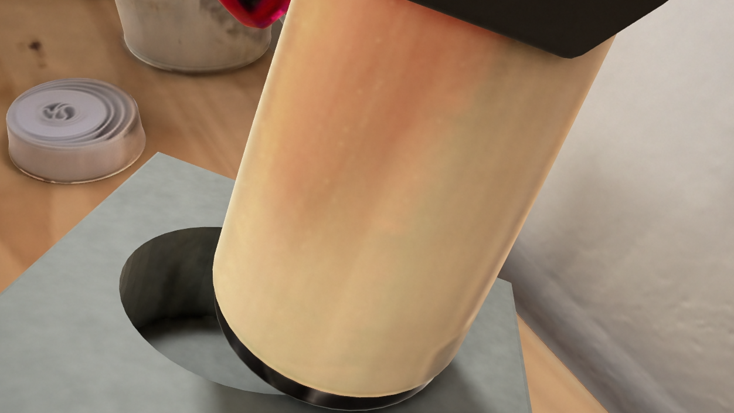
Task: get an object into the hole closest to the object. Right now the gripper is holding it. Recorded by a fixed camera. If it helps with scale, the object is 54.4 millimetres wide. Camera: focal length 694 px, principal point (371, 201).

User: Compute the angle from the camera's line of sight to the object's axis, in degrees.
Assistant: 41°
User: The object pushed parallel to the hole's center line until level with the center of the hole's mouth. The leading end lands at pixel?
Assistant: (323, 333)
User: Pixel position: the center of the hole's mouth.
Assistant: (254, 299)
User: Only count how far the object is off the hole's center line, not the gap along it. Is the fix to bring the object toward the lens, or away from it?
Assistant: Away from the lens, 3.3 mm.
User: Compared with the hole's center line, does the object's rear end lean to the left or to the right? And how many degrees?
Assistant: Left, 1°
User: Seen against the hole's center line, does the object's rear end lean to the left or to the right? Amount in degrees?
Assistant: Left, 1°
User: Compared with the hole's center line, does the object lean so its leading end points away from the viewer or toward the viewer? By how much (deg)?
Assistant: Away, 16°
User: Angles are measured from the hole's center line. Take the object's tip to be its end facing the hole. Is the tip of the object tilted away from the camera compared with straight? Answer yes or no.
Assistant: yes
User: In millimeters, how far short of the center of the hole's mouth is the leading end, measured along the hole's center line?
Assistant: 9.2 mm
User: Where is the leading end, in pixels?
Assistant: (336, 300)
